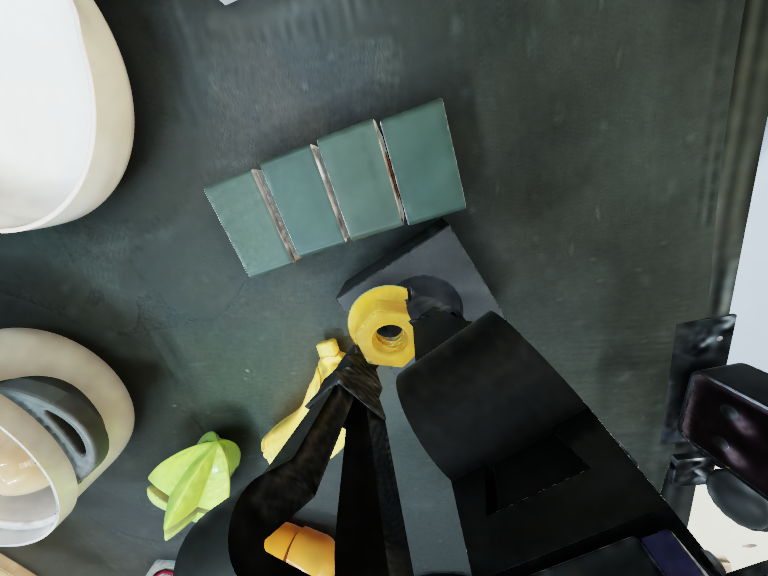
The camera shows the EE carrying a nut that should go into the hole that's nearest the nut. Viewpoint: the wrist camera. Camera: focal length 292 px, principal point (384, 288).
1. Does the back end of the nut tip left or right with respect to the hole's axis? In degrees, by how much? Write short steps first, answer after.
Leading end at (389, 323)
10 mm back along its center line: (390, 336)
If it were straight, that would be at (388, 335)
The difference has a component of 1.8 px right
At about 2.62 px/mm, that's 1.8 / 2.62 = 0.7 mm
Its back end leans asin(0.7 / 10) = 4° that way, so its leading end points left
Answer: 4° right
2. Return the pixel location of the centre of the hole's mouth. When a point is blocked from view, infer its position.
(422, 313)
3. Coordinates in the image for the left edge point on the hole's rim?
(383, 314)
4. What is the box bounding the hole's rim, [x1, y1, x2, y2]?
[383, 275, 463, 347]
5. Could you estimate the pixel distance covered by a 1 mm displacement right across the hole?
2.2
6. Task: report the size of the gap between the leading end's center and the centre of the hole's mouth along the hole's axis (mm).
12.5
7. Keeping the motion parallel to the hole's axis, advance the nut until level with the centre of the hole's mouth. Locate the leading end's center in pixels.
(390, 310)
